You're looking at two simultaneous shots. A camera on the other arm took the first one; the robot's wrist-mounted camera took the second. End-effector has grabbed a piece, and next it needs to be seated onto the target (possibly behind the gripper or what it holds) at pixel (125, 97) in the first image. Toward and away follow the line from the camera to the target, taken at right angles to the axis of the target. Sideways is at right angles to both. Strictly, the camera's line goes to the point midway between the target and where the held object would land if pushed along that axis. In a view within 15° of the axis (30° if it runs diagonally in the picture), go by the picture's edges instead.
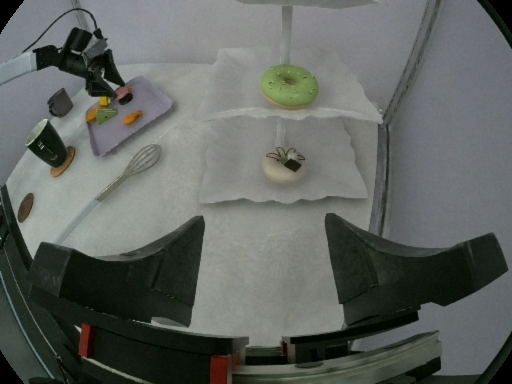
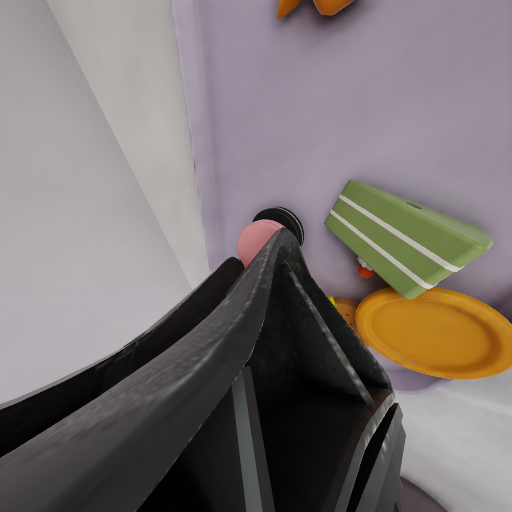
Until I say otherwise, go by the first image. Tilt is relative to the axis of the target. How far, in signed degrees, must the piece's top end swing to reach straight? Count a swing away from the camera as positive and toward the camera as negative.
+5.3°
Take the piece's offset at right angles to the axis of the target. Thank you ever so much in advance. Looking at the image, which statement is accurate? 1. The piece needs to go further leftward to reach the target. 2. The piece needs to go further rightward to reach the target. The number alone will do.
2
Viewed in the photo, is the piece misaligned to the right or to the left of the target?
Left
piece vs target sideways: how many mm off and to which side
5 mm, left
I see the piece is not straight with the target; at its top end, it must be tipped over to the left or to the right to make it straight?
It must be tipped to the right.
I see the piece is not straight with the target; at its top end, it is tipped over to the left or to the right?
It is tipped to the left.
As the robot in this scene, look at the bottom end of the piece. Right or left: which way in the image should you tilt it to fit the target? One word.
left
